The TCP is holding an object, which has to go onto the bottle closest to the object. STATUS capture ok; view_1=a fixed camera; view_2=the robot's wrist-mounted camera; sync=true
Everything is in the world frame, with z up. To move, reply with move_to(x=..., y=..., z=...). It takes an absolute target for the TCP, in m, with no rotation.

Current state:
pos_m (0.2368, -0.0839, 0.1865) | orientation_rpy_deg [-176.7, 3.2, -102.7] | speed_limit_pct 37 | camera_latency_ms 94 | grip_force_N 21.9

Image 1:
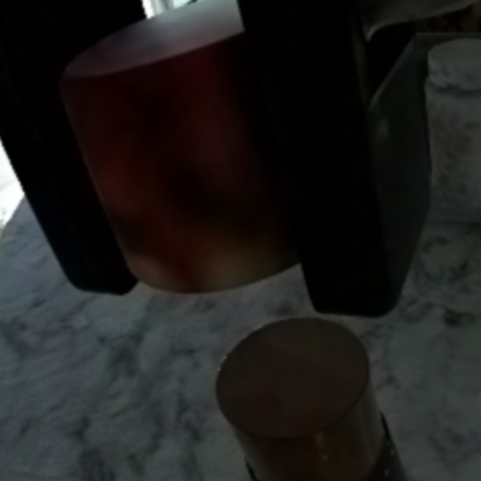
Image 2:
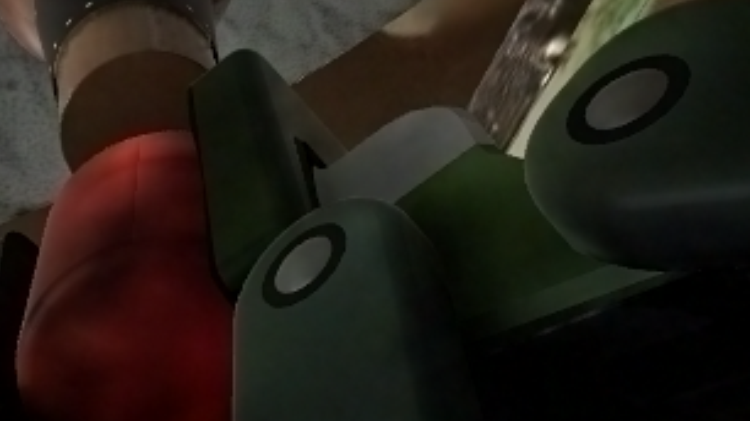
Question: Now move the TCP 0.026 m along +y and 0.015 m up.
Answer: move_to(x=0.2368, y=-0.0579, z=0.2015)

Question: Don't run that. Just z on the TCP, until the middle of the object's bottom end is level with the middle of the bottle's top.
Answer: move_to(x=0.2368, y=-0.0839, z=0.1601)
